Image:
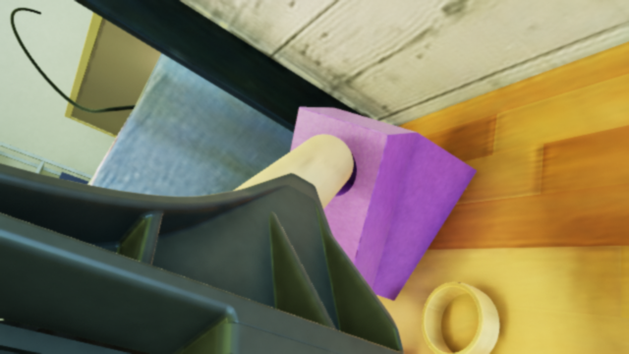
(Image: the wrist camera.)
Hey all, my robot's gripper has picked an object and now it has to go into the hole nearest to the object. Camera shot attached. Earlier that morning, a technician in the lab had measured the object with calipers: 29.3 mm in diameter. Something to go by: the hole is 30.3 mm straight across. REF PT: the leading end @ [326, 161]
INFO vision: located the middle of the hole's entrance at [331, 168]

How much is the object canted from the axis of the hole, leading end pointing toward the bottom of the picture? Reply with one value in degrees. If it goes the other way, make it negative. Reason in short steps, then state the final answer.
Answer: Leading end at [326, 161]
20 mm back along its center line: [312, 173]
If it were straight, that would be at [304, 165]
The difference has a component of 9.8 px toward the bottom of the picture
At about 2.1 px/mm, that's 9.8 / 2.1 = 4.7 mm
Its tail end leans asin(4.7 / 20) = 14° that way, so its leading end points toward the top of the picture
=> -14
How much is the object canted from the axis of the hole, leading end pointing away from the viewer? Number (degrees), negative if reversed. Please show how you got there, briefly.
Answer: Leading end at [326, 161]
20 mm back along its center line: [312, 173]
If it were straight, that would be at [304, 165]
The difference has a component of 6.1 px toward the viewer
At about 1.71 px/mm, that's 6.1 / 1.71 = 3.6 mm
Its tail end leans asin(3.6 / 20) = 10° that way, so its leading end points away from the viewer
=> +10
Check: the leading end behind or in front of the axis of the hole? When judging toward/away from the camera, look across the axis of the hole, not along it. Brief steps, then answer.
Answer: Leading end at [326, 161], hole at [331, 168]
Gap along the axis ≈ 9.7 mm
Pushed straight in, it lands at [336, 159]
Its miss has a component of 5.7 px toward the viewer
Scale that way ≈ 1.58 px/mm
Offset = 5.7 / 1.58 = 3.6 mm
=> In front
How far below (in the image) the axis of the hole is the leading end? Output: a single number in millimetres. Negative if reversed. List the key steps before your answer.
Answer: Leading end at [326, 161], hole at [331, 168]
Gap along the axis ≈ 9.7 mm
Pushed straight in, it lands at [336, 159]
Its miss has a component of 8.0 px toward the top of the picture
Scale that way ≈ 1.86 px/mm
Offset = 8.0 / 1.86 = 4.3 mm
=> -4.3
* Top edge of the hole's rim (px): [326, 141]
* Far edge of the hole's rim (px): [309, 172]
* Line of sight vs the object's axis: 26 deg
